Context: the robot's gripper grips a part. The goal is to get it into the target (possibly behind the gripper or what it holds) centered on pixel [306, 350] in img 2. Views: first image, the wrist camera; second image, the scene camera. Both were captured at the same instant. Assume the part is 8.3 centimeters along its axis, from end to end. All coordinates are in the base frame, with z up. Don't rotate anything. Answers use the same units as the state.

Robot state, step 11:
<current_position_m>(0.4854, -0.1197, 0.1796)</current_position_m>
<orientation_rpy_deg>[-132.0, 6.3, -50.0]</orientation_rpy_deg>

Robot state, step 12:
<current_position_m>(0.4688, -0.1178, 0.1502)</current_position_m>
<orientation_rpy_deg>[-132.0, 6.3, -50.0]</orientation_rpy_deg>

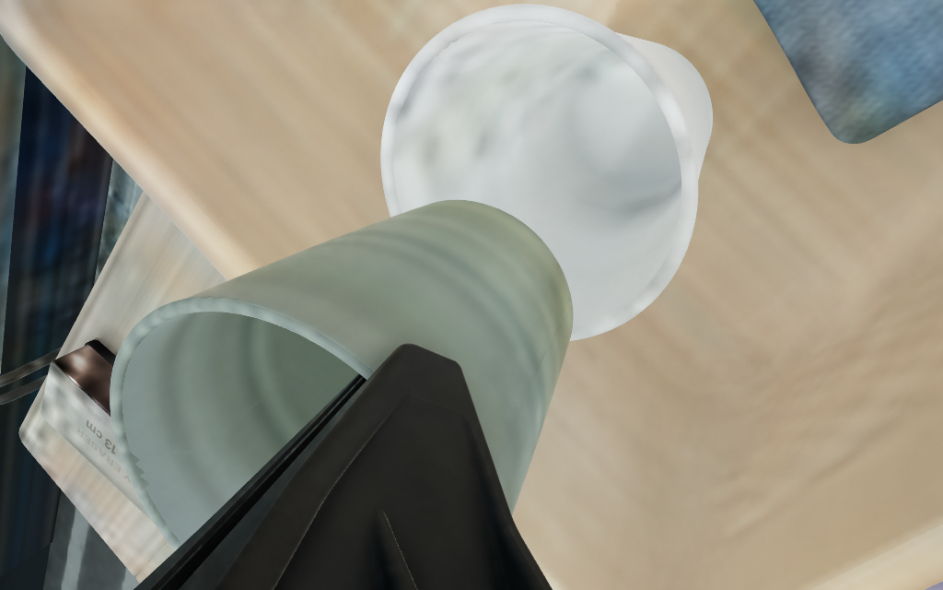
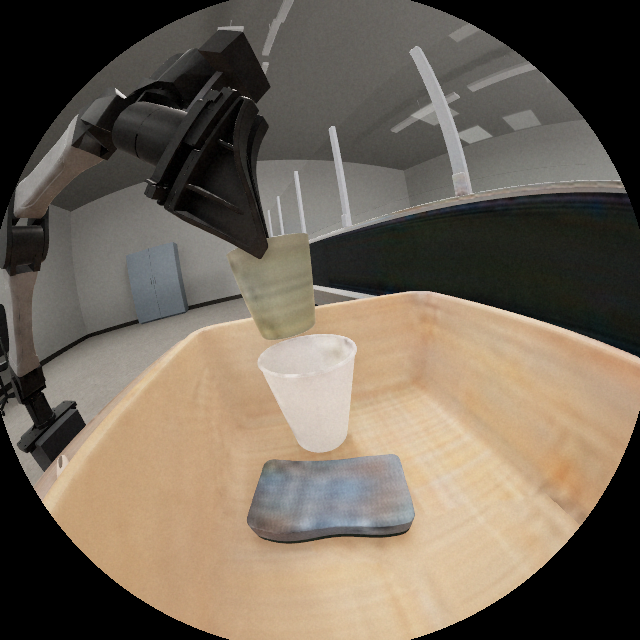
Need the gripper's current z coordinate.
0.1502 m

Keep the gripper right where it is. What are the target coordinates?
(0.4688, -0.1178, 0.1502)
